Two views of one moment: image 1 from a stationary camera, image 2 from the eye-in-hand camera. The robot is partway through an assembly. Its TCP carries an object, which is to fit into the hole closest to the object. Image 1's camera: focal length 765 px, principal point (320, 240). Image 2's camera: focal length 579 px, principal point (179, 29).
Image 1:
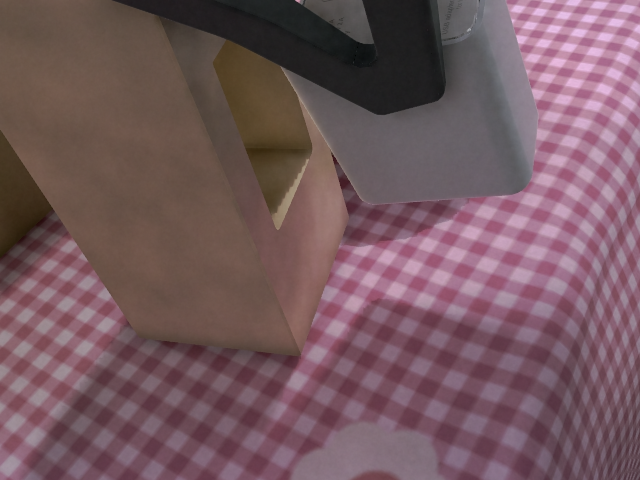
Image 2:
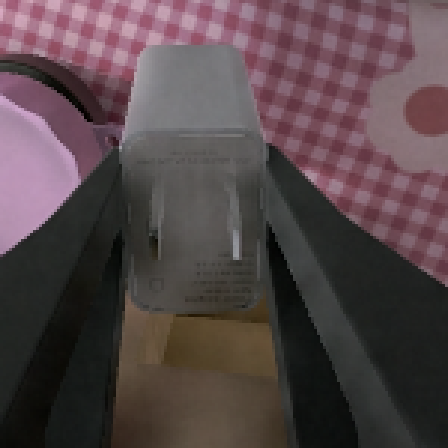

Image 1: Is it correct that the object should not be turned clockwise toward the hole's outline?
No
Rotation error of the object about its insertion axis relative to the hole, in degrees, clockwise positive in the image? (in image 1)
-8.1
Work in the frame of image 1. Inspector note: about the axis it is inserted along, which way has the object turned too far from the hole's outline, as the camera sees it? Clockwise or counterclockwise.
counterclockwise
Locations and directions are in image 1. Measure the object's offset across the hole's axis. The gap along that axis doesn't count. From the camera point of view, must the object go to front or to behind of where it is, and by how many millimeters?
To front, 6.1 mm
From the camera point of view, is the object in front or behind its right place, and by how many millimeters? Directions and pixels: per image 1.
Behind, 6.1 mm
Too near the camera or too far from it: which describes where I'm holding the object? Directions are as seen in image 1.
Too far from it.
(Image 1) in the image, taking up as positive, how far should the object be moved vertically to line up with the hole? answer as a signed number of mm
-2.0 mm
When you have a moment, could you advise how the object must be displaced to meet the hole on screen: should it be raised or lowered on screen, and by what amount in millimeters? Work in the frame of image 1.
Lowered, 2.0 mm
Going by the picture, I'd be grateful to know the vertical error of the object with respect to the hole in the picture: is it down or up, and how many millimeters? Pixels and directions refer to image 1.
Up, 2.0 mm
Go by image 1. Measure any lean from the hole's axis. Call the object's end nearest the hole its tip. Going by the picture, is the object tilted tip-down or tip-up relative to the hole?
tip-down
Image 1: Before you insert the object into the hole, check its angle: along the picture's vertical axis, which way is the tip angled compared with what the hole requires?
Down
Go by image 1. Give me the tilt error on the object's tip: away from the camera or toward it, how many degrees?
Away from the camera, 6.0°
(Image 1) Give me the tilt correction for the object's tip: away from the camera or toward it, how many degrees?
Toward the camera, 6.0°
